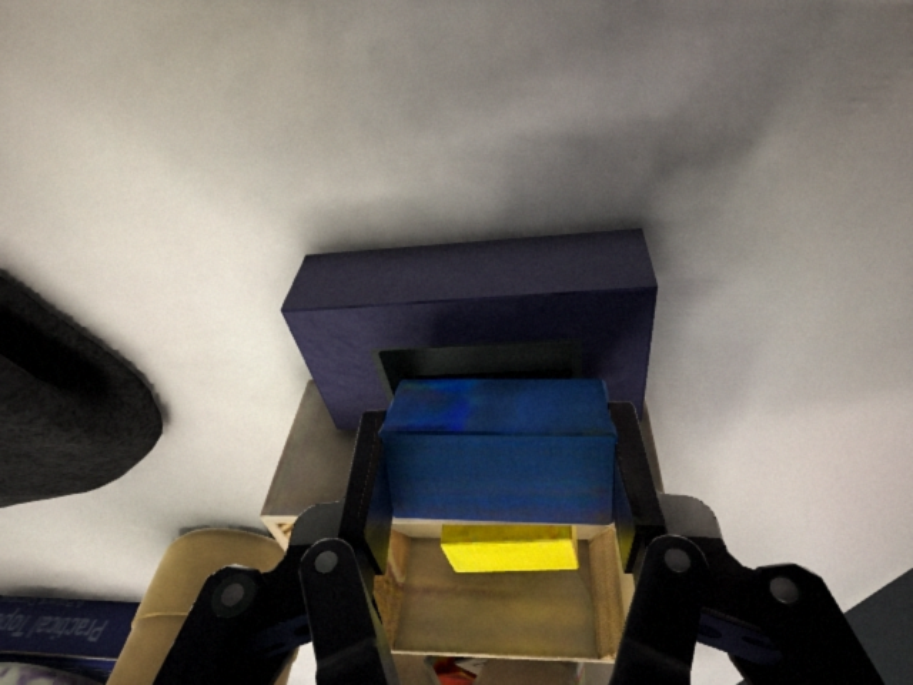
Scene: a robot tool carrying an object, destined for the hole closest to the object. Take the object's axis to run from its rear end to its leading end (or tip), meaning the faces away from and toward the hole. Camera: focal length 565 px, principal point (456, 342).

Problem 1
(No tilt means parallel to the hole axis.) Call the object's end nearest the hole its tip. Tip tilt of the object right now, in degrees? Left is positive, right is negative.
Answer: -3°

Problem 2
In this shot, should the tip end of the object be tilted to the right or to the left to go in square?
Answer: It should be tilted to the left.

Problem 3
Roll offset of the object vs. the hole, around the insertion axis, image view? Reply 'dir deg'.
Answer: cw 2

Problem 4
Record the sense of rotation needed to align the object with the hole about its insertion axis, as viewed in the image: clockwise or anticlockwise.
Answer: anticlockwise

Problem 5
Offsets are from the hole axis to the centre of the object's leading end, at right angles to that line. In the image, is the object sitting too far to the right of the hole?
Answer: Yes

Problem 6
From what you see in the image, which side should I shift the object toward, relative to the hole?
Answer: The left

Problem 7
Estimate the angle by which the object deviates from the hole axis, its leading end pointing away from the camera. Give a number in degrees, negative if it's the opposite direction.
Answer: +18

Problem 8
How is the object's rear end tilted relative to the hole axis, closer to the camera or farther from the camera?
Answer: Closer

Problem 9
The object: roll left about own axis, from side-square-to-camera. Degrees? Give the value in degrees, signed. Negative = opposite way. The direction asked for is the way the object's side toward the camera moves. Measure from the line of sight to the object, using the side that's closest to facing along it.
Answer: +7

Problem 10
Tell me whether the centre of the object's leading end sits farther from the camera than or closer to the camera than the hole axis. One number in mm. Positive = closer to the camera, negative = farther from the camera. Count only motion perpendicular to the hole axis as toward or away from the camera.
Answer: 0.0
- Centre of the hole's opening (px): (479, 379)
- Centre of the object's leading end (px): (502, 420)
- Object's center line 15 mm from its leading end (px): (499, 450)
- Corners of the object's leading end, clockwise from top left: (399, 378), (606, 377), (602, 461), (410, 457)
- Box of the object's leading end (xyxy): [399, 377, 606, 461]
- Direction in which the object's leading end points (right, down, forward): [0.13, -0.43, 0.89]
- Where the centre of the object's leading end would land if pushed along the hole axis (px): (503, 380)
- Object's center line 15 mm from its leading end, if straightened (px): (501, 462)
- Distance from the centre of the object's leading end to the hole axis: 7.9 mm
